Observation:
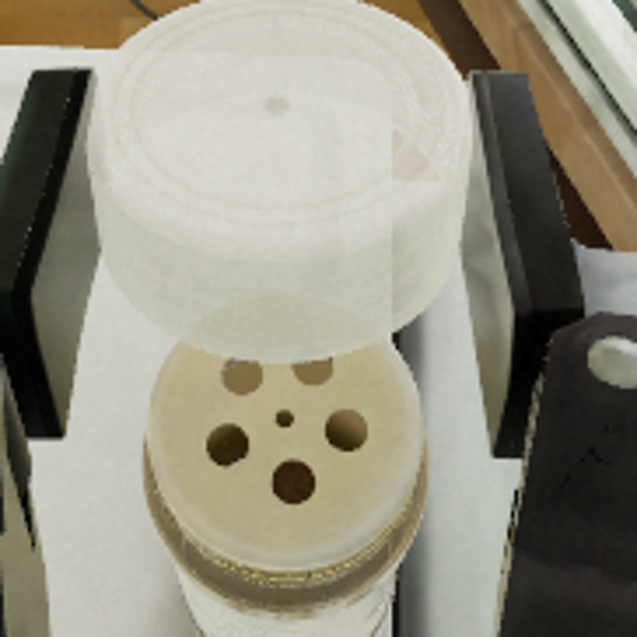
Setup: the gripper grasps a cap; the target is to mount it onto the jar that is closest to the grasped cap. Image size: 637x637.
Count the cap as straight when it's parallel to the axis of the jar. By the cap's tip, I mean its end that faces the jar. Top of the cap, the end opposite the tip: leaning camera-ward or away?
Away
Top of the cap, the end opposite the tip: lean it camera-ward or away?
Camera-ward
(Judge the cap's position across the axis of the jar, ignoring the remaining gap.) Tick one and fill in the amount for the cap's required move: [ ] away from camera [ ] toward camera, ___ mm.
Toward camera, 12.0 mm
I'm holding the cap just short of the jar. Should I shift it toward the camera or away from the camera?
I should shift it toward the camera.
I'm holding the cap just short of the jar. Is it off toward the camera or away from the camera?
It's off away from the camera.
